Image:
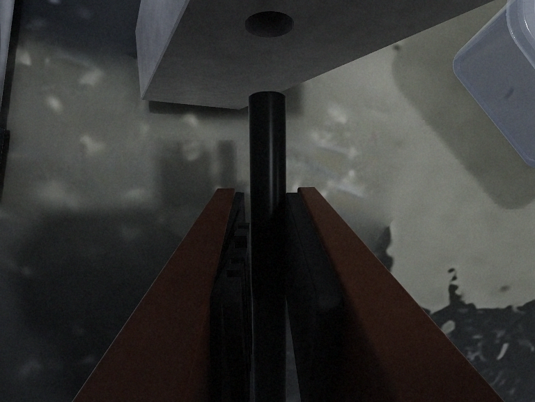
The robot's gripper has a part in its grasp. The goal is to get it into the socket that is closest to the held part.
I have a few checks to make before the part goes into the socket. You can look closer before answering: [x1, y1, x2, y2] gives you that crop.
[110, 0, 420, 310]
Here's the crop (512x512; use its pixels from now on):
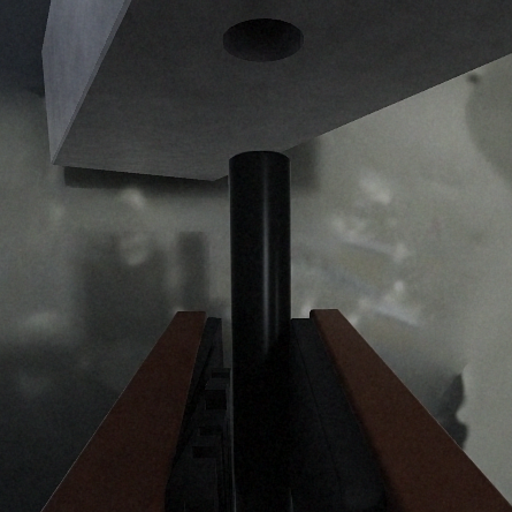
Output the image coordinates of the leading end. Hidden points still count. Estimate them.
(259, 158)
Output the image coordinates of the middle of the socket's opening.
(262, 42)
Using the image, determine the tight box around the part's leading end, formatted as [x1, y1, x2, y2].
[228, 148, 290, 166]
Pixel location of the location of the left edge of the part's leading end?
(228, 158)
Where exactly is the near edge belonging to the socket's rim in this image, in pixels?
(262, 18)
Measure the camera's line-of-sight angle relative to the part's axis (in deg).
75°
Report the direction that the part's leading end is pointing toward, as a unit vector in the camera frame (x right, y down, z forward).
[-0.01, -0.99, -0.12]
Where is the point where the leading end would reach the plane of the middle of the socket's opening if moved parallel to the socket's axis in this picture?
(258, 64)
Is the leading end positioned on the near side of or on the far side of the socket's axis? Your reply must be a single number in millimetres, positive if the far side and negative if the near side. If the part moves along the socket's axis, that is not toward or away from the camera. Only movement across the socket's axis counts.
5.9
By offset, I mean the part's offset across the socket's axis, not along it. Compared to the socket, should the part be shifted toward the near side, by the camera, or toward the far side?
Toward the near side, 5.9 mm.
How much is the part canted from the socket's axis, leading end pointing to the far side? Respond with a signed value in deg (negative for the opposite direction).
2
